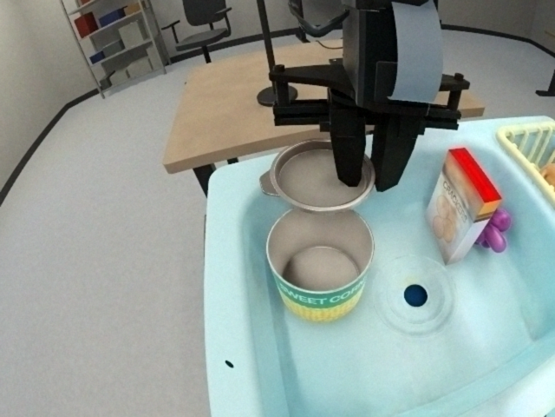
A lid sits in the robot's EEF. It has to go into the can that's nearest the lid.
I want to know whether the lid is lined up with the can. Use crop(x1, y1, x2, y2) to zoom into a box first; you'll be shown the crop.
crop(160, 70, 440, 350)
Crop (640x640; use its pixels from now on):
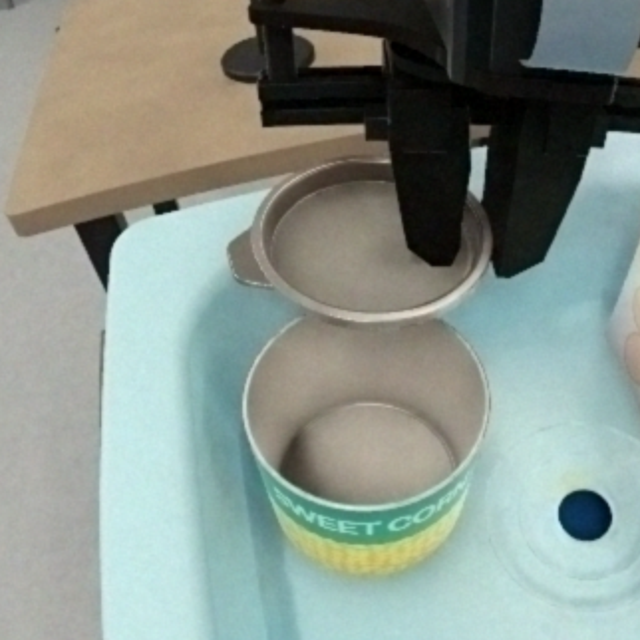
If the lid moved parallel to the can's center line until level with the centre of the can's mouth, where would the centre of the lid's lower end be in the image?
(372, 276)
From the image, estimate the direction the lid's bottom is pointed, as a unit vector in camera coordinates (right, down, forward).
[0.10, 0.62, 0.77]
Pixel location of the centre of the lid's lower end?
(371, 250)
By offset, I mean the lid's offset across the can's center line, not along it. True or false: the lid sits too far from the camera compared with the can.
True
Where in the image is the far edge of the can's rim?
(363, 301)
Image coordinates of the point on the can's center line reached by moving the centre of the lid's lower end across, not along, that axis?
(365, 368)
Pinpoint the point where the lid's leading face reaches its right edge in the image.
(473, 250)
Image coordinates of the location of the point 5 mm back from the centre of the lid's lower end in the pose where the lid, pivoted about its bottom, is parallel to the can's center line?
(371, 236)
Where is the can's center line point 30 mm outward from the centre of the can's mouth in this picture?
(362, 312)
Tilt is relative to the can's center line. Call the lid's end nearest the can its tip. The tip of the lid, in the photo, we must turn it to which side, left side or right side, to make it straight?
right
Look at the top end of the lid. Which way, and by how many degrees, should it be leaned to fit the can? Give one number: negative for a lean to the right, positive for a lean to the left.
+3°
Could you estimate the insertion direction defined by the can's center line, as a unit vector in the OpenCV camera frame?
[0.15, 0.64, 0.76]
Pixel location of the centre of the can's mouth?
(365, 393)
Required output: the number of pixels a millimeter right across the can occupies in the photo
4.2
